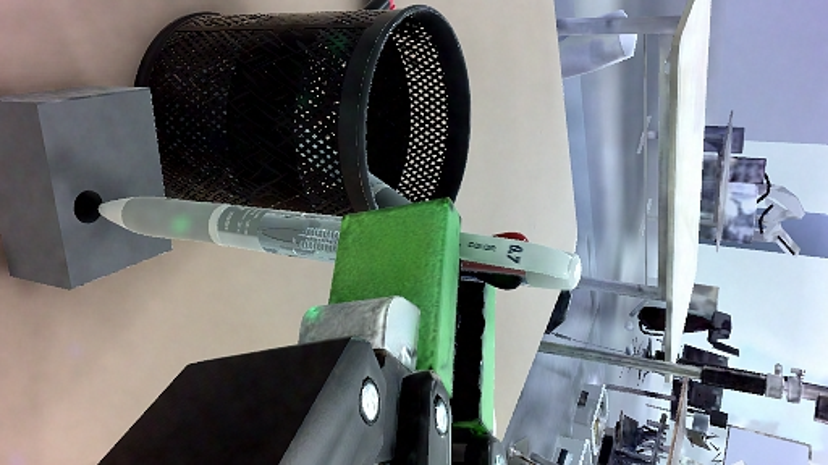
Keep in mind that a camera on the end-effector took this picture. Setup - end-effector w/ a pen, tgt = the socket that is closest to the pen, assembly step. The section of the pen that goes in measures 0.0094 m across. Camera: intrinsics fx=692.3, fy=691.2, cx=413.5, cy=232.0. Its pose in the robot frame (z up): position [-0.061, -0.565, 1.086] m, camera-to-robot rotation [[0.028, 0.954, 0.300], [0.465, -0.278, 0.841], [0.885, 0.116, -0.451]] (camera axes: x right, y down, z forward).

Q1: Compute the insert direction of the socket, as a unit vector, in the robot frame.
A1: [0.00, 0.00, -1.00]

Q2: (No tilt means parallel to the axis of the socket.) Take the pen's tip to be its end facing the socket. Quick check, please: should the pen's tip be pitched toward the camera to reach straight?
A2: Yes

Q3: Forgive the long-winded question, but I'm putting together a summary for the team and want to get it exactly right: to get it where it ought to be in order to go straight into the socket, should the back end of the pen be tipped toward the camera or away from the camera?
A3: Away

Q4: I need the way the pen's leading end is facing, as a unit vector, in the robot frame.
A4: [0.04, 0.08, -1.00]

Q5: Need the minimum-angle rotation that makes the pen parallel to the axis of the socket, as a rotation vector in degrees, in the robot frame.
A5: [-5, 2, 0]

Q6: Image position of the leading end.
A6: (103, 209)

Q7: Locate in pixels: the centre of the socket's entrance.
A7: (88, 206)

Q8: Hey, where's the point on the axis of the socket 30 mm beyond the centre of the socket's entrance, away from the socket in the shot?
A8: (161, 217)

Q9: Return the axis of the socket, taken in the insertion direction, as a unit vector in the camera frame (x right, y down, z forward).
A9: [-0.88, -0.12, 0.45]

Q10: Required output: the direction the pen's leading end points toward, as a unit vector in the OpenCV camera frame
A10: [-0.84, -0.10, 0.53]

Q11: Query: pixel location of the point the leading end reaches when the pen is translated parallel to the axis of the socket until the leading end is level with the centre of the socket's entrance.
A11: (88, 207)
